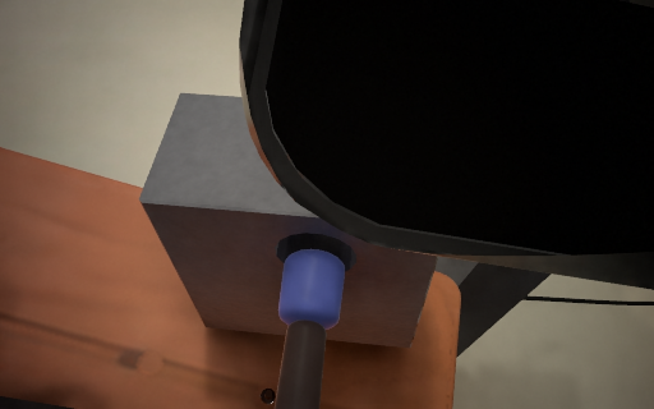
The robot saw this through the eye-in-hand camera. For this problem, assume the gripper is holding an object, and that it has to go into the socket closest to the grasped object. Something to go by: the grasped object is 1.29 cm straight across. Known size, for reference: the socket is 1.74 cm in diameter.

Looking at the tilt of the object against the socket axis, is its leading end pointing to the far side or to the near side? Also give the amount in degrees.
near side, 5 deg
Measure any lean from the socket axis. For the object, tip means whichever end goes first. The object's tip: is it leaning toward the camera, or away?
toward
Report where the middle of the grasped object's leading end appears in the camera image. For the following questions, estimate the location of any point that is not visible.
(315, 257)
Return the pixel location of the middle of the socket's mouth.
(315, 255)
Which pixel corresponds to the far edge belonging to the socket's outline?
(313, 274)
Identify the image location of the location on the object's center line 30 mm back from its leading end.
(297, 404)
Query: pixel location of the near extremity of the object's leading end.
(317, 245)
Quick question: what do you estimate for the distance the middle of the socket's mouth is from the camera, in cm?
11.5 cm
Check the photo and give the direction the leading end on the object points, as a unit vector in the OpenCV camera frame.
[0.10, -0.86, 0.51]
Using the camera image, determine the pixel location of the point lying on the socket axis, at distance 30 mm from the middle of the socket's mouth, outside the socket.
(295, 398)
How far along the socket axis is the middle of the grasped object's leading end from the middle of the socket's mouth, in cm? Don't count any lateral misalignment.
0.03 cm
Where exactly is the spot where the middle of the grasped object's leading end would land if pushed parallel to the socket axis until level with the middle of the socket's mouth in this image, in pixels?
(316, 256)
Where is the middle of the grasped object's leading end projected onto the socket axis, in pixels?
(315, 256)
